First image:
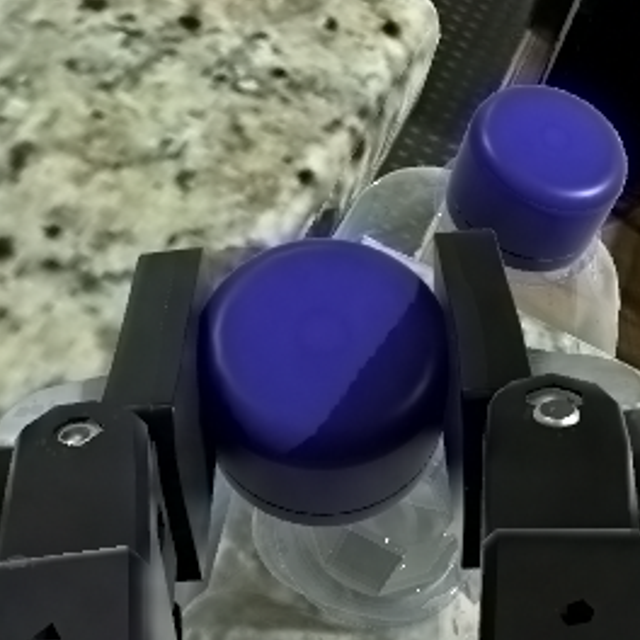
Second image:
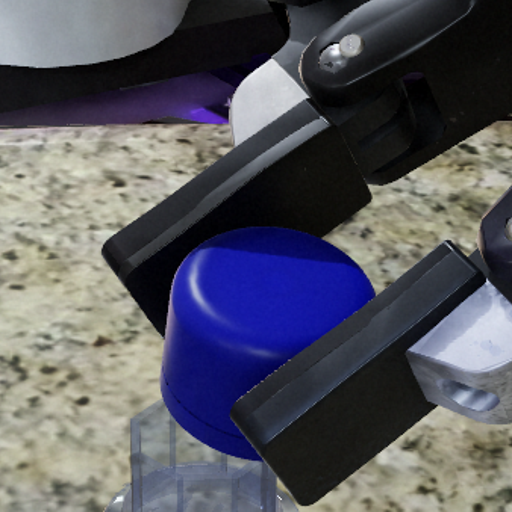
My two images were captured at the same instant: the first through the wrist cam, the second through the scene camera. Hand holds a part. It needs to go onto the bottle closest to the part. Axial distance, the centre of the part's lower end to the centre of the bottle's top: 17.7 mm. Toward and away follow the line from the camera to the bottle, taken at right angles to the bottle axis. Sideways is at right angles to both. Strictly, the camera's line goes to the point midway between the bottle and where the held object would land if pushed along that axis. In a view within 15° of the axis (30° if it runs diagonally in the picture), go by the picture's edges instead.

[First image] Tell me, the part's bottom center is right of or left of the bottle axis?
left
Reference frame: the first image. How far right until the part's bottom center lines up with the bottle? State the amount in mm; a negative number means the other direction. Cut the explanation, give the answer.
13
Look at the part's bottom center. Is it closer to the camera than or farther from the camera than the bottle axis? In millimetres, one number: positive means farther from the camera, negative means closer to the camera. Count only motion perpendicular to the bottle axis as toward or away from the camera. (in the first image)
-6
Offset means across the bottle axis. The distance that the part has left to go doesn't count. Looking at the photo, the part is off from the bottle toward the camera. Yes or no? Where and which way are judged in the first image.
Yes
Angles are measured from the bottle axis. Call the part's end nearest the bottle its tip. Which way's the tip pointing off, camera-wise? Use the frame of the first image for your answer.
Away from the camera.
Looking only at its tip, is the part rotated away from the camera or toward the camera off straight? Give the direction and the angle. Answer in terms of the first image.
Away from the camera, 4.3°
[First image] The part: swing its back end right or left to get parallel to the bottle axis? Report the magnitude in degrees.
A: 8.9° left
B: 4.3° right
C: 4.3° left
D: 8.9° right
D
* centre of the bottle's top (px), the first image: x=406, y=477
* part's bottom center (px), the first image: x=324, y=418
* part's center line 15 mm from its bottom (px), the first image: x=322, y=358
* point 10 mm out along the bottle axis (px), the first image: x=423, y=447
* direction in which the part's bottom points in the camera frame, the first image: [0.04, 0.45, 0.89]
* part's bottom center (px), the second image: x=259, y=389
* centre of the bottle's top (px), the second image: x=203, y=433
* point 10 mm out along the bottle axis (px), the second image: x=204, y=381
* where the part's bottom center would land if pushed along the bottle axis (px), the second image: x=256, y=485
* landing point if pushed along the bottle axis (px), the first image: x=303, y=475
